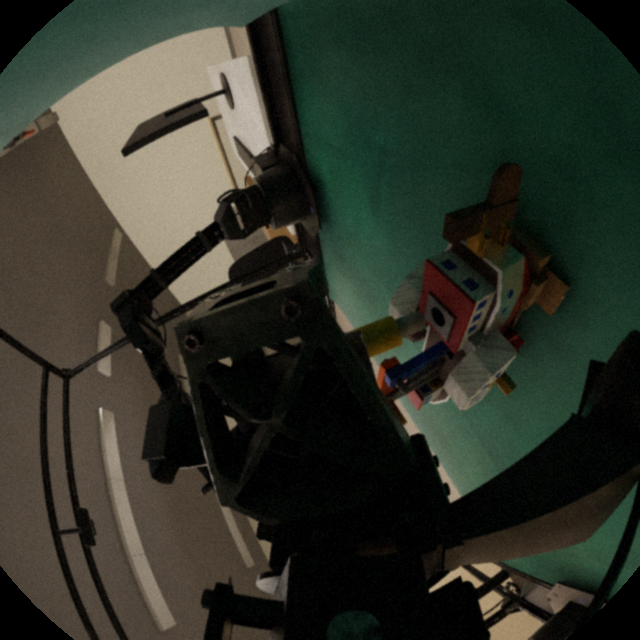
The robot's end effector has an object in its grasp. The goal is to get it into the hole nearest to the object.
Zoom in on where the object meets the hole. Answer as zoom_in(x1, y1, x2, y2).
zoom_in(330, 260, 460, 390)
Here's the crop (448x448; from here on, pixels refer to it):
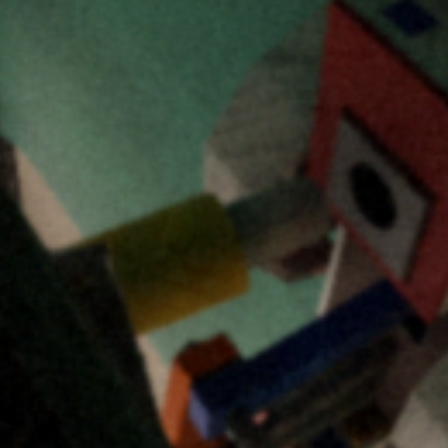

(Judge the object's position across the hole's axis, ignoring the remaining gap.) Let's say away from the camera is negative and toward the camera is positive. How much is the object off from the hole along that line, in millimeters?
-9.7 mm

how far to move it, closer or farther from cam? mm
closer, 9.7 mm

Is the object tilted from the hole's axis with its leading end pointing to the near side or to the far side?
Near side

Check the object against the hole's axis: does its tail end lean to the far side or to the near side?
Far side

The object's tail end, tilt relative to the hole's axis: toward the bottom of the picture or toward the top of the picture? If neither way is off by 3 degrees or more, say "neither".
Up

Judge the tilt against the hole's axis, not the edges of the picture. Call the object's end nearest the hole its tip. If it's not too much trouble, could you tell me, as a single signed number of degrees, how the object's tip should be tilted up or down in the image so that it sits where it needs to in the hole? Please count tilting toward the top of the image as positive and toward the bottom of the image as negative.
+6°
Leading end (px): (318, 203)
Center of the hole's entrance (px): (372, 196)
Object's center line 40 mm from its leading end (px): (140, 276)
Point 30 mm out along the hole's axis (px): (251, 264)
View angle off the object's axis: 71 degrees
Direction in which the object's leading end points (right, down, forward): [0.93, -0.36, -0.02]
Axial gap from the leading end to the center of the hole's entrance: 6.6 mm
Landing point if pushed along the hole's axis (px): (342, 190)
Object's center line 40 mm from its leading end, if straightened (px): (153, 292)
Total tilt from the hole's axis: 10 degrees
